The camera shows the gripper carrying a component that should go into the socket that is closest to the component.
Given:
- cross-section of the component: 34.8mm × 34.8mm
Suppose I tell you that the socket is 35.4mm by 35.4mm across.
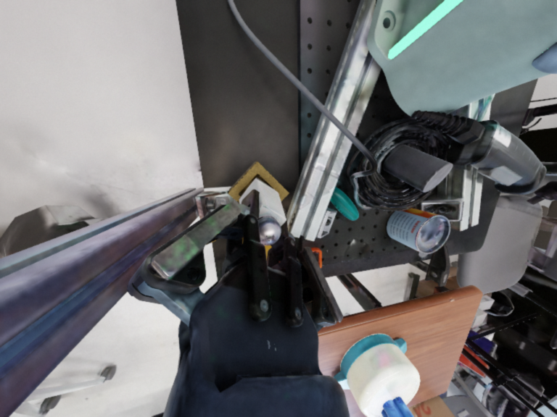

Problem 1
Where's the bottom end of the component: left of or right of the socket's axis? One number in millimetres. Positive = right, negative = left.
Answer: -0.3
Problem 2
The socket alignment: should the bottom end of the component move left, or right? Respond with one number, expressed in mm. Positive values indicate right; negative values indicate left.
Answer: +0.3
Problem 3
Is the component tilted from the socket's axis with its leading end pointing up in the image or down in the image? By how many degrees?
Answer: Up, 16 deg
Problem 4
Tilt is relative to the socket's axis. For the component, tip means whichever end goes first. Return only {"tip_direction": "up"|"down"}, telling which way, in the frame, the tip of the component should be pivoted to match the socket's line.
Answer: {"tip_direction": "down"}
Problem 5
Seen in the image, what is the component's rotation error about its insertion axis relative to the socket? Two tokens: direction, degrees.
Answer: anticlockwise 6
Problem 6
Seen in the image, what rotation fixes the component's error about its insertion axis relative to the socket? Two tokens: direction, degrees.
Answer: clockwise 6
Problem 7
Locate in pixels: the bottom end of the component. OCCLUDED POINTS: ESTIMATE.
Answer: [259, 195]
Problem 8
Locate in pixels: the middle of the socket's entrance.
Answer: [258, 193]
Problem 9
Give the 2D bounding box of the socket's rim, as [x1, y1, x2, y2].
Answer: [237, 173, 278, 212]
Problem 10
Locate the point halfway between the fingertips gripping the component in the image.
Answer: [264, 204]
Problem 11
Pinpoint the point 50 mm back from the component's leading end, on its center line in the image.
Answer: [264, 219]
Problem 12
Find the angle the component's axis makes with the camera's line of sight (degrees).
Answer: 28 deg
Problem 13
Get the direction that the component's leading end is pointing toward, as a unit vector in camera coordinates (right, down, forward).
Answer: [-0.20, -0.52, 0.83]
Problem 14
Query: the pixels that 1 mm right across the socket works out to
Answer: 0.8
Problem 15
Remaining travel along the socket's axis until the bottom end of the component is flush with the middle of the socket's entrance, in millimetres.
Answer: Hard to tell when looking along the axis: about 0 to 17 mm. A side view would settle it.
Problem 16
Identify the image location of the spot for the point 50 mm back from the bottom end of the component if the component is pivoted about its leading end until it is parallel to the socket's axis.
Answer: [264, 205]
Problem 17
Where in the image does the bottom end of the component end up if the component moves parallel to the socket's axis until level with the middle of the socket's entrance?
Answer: [258, 194]
